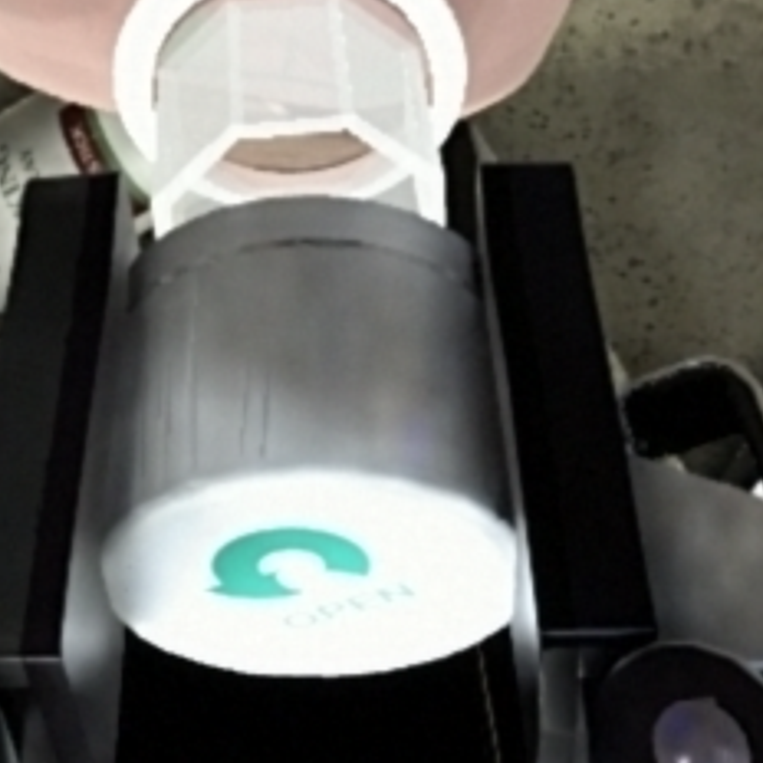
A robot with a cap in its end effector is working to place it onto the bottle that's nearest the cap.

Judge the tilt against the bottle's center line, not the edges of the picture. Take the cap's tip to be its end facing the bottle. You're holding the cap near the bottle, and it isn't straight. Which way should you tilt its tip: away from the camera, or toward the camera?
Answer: away
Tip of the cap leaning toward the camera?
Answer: Yes
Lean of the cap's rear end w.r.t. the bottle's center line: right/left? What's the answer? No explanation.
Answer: Left
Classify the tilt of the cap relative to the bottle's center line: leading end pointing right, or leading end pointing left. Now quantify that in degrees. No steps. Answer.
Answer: Right, 4°
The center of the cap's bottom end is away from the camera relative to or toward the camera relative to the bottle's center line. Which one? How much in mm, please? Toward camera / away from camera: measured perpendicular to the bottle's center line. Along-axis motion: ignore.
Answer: Away, 3.8 mm
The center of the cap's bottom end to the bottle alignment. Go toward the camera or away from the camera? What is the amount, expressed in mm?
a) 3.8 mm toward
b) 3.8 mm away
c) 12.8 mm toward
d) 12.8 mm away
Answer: a
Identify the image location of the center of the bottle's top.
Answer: (302, 235)
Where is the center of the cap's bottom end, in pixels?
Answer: (311, 318)
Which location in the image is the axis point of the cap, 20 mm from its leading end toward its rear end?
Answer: (311, 572)
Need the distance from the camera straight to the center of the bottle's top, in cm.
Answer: 12.8 cm
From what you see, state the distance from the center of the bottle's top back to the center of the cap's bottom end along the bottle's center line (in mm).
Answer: 5.2 mm
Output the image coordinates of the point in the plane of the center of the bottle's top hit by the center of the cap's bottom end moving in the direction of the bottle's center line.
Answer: (307, 270)
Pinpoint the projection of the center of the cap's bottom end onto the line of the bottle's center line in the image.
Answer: (306, 282)
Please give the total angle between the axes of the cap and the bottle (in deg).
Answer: 11°
